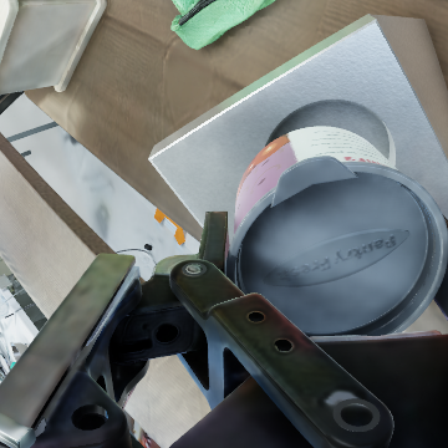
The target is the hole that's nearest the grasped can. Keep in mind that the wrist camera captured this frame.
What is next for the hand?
Swing the grasped can's rear end 3.2 degrees left and 4.0 degrees to the far side, pivoting on its leading end. Move the grasped can 10.1 mm right and 8.7 mm to the far side. Then guide it straight in.
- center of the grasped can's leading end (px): (315, 202)
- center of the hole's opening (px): (329, 165)
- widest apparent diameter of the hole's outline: 136 px
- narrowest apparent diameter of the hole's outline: 122 px
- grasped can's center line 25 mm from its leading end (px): (326, 232)
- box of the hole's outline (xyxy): [261, 99, 395, 224]
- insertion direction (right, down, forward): [0.00, -0.42, 0.91]
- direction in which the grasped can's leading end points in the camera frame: [-0.03, -0.35, 0.94]
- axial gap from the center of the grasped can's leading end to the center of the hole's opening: 46.5 mm
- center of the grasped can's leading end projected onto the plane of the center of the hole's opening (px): (304, 155)
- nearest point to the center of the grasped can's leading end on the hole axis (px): (346, 214)
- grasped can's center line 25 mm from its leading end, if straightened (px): (324, 237)
